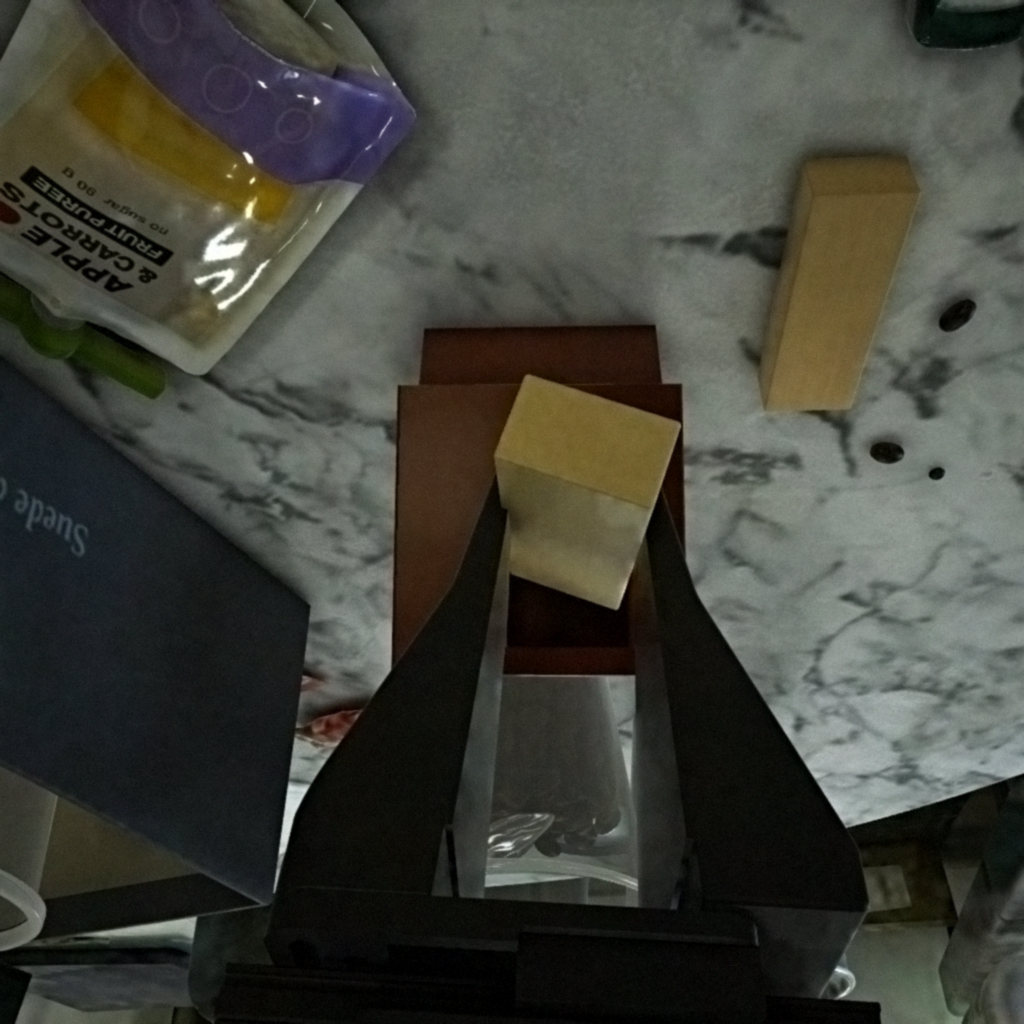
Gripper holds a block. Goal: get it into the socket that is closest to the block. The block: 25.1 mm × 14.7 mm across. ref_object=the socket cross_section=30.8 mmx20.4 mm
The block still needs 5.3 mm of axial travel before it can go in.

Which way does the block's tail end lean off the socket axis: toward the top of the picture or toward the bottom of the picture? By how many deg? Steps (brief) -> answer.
Leading end at (573, 562)
50 mm back along its center line: (582, 490)
If it were straight, that would be at (581, 534)
The difference has a component of 44.4 px toward the top of the picture
At about 5.74 px/mm, that's 44.4 / 5.74 = 7.7 mm
Its tail end leans asin(7.7 / 50) = 9° that way, so its leading end points toward the bottom of the picture
Final answer: 9 degrees up
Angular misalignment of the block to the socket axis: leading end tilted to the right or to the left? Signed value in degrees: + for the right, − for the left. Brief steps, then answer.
Leading end at (573, 562)
50 mm back along its center line: (582, 490)
If it were straight, that would be at (581, 534)
The difference has a component of 1.5 px to the right
At about 5.81 px/mm, that's 1.5 / 5.81 = 0.3 mm
Its tail end leans asin(0.3 / 50) = 0° that way
Final answer: 0
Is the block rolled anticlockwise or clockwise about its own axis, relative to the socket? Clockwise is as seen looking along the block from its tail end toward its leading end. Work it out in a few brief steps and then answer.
Across its leading end, its midline runs from (520, 544) to (627, 580)
Matched to the socket, that would run from (517, 562) to (630, 562)
So it's rolled about 19° clockwise
Final answer: clockwise
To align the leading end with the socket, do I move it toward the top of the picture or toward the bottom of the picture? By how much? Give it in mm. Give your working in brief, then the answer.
Leading end at (573, 562), socket at (569, 601)
Gap along the axis ≈ 5.3 mm
Pushed straight in, it lands at (573, 564)
Its miss has a component of 37.3 px toward the top of the picture
Scale that way ≈ 4.42 px/mm
Offset = 37.3 / 4.42 = 8.4 mm
Final answer: 8.4 mm down
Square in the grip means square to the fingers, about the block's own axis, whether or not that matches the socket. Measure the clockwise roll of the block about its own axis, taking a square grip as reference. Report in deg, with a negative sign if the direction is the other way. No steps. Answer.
17
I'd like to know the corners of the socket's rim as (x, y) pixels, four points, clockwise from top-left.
(501, 556), (637, 556), (638, 647), (501, 646)
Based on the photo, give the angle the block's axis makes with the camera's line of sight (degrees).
14
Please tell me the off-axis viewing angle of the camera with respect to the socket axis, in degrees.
3
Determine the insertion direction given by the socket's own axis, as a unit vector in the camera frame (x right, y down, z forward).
[0.04, 0.15, 0.99]
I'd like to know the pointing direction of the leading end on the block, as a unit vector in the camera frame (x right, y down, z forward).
[0.03, 0.30, 0.95]
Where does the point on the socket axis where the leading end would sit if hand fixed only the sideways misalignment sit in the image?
(570, 600)
